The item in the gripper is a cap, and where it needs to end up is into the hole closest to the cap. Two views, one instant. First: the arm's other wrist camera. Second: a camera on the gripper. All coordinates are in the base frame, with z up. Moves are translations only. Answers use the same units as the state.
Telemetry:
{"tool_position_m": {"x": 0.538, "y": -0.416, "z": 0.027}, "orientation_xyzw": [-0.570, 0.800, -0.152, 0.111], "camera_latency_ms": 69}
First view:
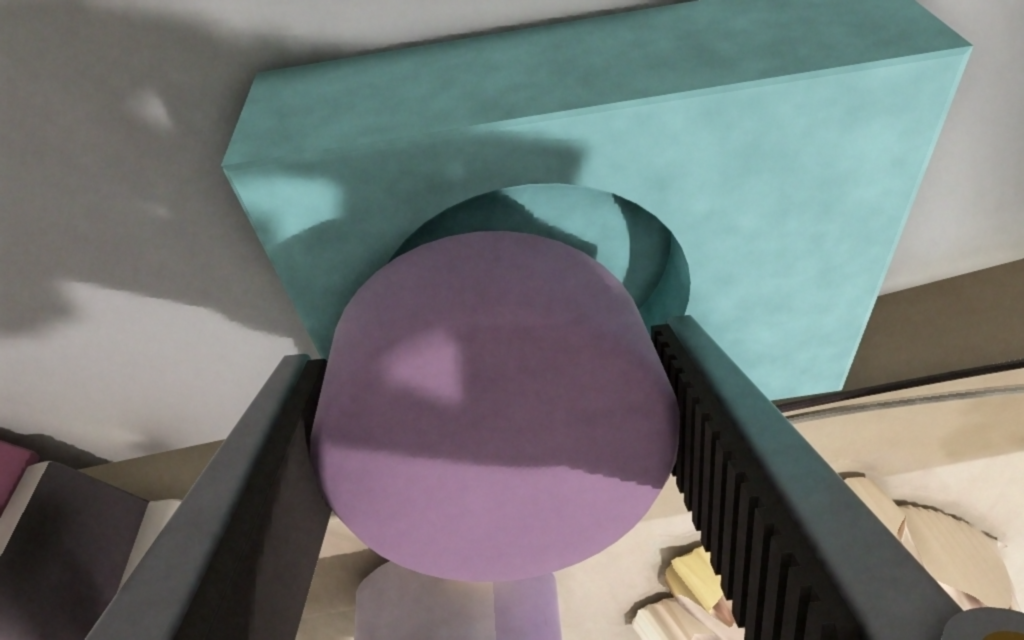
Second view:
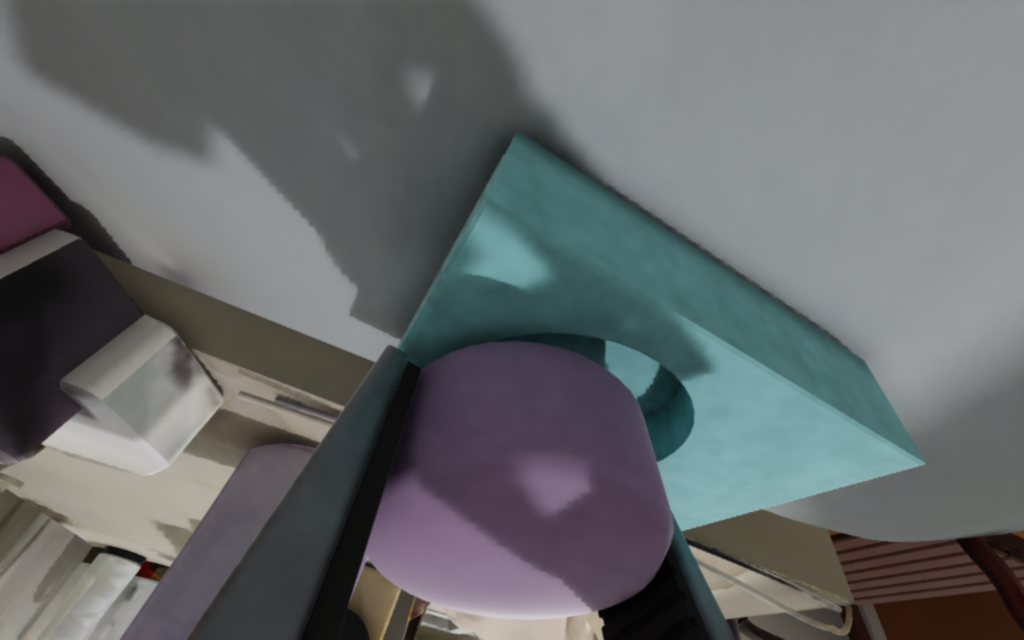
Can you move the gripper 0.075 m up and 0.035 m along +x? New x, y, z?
{"x": 0.573, "y": -0.416, "z": 0.102}
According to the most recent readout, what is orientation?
[-0.570, 0.800, -0.152, 0.111]
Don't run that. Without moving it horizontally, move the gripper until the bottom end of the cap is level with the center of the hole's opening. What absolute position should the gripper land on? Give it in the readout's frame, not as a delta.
{"x": 0.538, "y": -0.416, "z": 0.020}
